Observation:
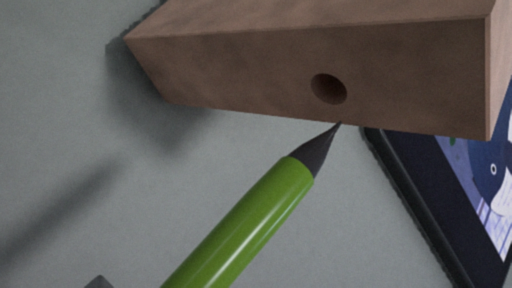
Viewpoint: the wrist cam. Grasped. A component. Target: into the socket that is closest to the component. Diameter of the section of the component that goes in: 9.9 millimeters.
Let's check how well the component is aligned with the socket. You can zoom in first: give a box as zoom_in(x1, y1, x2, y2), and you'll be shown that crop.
zoom_in(230, 58, 460, 288)
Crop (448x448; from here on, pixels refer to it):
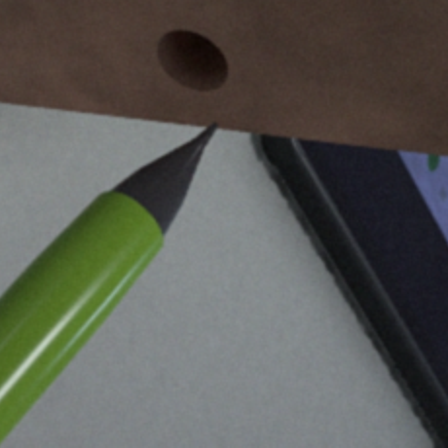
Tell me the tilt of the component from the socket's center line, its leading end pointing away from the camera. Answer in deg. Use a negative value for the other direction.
1
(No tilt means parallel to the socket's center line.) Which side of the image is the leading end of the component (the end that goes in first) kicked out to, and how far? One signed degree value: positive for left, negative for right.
-8°
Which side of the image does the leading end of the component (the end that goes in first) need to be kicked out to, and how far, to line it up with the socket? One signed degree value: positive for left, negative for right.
8°
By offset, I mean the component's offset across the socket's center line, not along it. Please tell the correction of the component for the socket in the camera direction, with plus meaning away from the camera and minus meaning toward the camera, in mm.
+1.9 mm
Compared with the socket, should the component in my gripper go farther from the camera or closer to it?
It should go farther from the camera.
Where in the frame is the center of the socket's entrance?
(191, 61)
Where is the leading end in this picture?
(215, 124)
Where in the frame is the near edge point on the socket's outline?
(205, 37)
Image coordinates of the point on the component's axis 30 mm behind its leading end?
(69, 289)
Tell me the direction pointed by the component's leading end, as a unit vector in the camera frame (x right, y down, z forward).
[0.63, -0.62, 0.48]
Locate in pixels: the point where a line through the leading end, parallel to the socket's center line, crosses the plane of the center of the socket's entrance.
(242, 81)
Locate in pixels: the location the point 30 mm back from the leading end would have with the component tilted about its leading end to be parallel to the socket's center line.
(98, 314)
